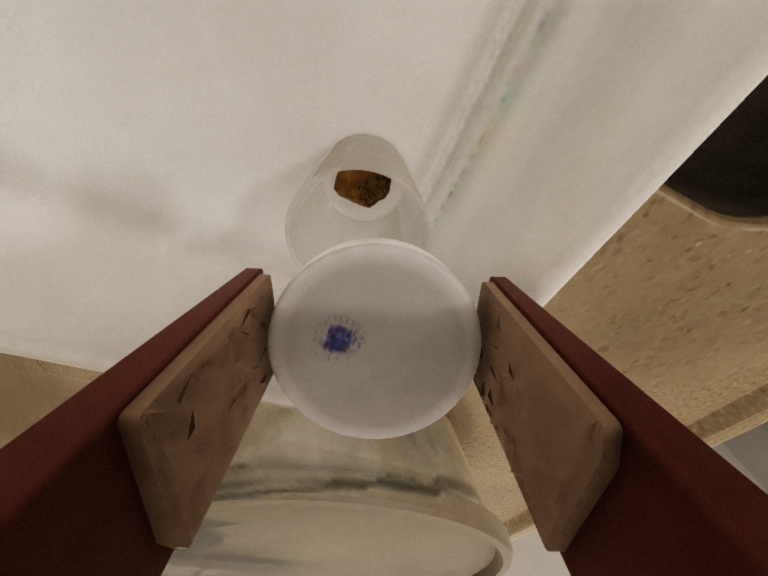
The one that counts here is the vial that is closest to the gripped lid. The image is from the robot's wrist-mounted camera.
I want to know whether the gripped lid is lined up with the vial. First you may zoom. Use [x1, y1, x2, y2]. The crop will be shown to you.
[160, 100, 530, 470]
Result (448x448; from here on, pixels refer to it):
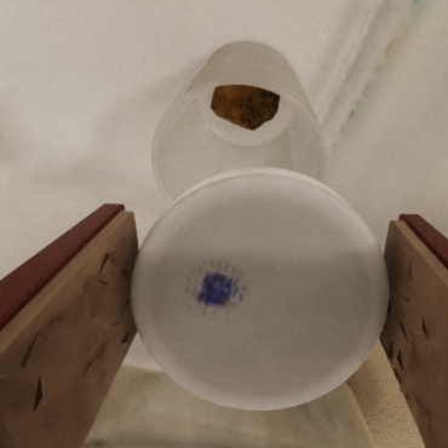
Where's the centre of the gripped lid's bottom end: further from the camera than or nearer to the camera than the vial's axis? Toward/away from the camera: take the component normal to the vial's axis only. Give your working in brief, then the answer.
Leading end at [261, 282], vial at [240, 170]
Gap along the axis ≈ 24.7 mm
Pushed straight on, it lands at [261, 210]
Its miss has a component of 38.0 px further from the camera
Scale that way ≈ 3.67 px/mm
Offset = 38.0 / 3.67 = 10.4 mm
=> further
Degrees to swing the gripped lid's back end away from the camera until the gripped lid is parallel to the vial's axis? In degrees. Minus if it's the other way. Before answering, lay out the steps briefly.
Leading end at [261, 282]
10 mm back along its center line: [261, 307]
If it were straight, that would be at [260, 325]
The difference has a component of 14.3 px nearer to the camera
At about 4.01 px/mm, that's 14.3 / 4.01 = 3.6 mm
Its back end leans asin(3.6 / 10) = 21° that way, so its leading end points further from the camera
=> 21
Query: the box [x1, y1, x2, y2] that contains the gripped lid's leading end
[145, 166, 375, 380]
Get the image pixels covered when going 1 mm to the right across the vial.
4.4
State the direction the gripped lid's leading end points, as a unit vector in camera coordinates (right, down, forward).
[-0.03, -0.27, 0.96]
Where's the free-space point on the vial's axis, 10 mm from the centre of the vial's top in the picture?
[237, 193]
